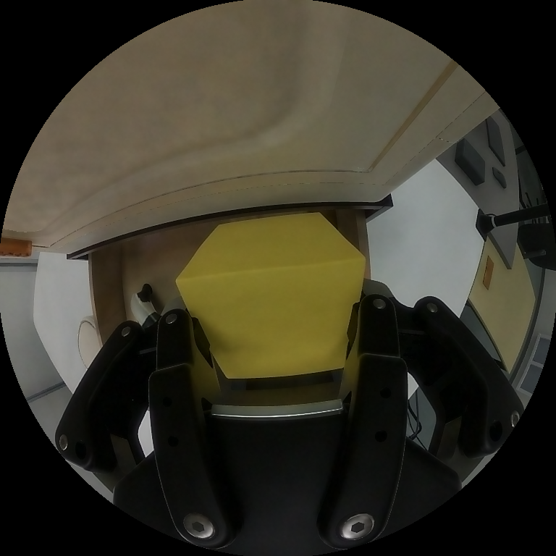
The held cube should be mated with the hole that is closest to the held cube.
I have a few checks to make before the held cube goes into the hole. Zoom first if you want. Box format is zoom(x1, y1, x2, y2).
zoom(90, 180, 400, 490)
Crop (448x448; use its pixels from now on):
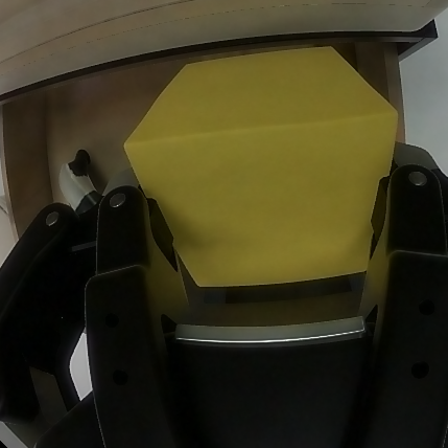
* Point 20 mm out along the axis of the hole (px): (276, 205)
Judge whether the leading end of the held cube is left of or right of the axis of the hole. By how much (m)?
Left, 0.0005 m
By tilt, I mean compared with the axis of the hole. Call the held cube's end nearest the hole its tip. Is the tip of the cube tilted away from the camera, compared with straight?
Yes
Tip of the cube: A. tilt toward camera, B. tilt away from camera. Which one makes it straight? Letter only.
A
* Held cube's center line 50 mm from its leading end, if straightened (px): (260, 102)
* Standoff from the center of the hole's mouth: 0.0120 m
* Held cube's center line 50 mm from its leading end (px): (261, 109)
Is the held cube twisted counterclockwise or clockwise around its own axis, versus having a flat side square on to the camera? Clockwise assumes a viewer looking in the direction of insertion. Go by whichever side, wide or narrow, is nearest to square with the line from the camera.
Clockwise
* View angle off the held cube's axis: 42°
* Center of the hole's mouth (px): (281, 240)
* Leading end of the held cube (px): (277, 220)
